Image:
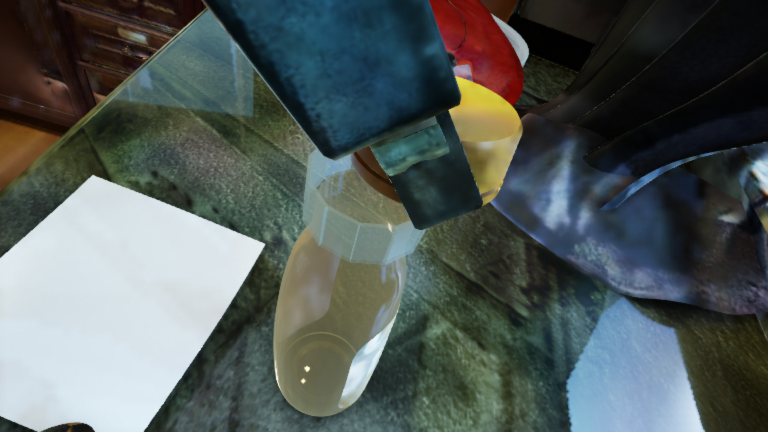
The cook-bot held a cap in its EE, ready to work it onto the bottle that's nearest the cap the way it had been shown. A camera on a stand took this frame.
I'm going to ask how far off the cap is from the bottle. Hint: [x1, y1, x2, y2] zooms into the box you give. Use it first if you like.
[230, 0, 660, 430]
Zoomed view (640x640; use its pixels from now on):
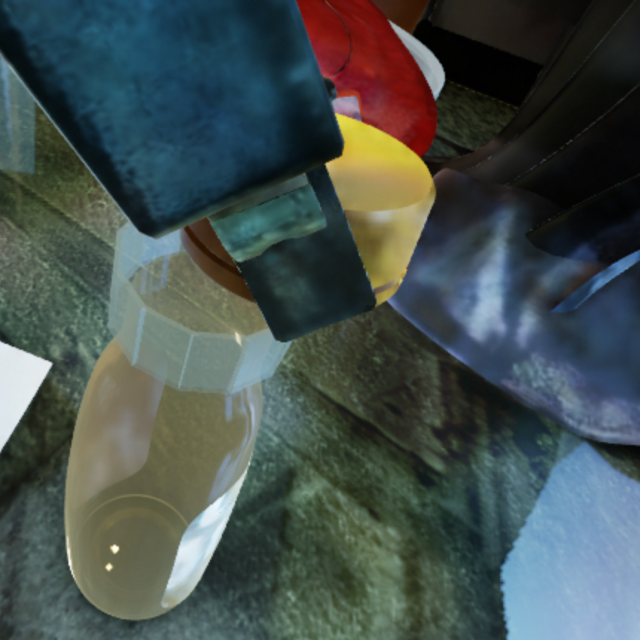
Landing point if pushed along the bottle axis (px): x=281, y=268
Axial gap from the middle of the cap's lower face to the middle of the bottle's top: 8 mm
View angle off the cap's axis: 59°
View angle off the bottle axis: 47°
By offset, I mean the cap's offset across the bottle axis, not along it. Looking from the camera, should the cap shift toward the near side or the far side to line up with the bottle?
Near side
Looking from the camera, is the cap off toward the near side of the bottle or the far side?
Far side
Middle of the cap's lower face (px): x=289, y=244
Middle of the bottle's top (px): x=216, y=261
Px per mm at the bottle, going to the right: 4.3
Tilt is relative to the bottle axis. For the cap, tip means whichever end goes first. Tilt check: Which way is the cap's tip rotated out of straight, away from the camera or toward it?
The tip is rotated 9° toward the camera.
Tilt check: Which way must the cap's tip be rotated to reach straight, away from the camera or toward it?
The tip must be rotated 9° away from the camera.
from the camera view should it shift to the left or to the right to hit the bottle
to the left
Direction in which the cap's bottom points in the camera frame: [-0.17, 0.77, 0.62]
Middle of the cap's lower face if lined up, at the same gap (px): x=222, y=236
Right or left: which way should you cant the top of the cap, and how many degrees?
Right, 4 degrees
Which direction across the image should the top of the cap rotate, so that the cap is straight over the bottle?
Right
